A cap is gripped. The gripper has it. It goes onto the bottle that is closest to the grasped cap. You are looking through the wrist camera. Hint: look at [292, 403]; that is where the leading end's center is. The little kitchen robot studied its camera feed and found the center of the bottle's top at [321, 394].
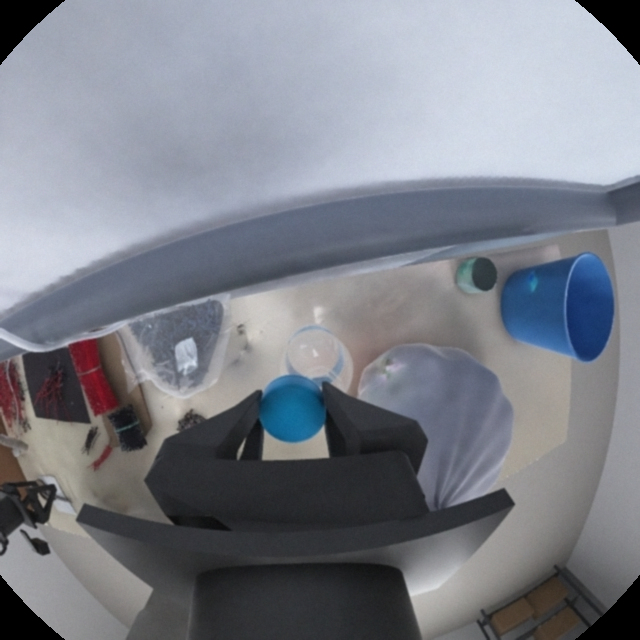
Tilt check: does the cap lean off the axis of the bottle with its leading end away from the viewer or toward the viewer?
toward
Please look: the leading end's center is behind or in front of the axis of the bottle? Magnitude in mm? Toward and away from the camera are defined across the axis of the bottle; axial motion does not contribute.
in front, 7 mm
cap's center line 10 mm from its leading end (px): [292, 412]
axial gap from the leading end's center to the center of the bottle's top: 34 mm
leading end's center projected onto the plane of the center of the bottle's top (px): [294, 385]
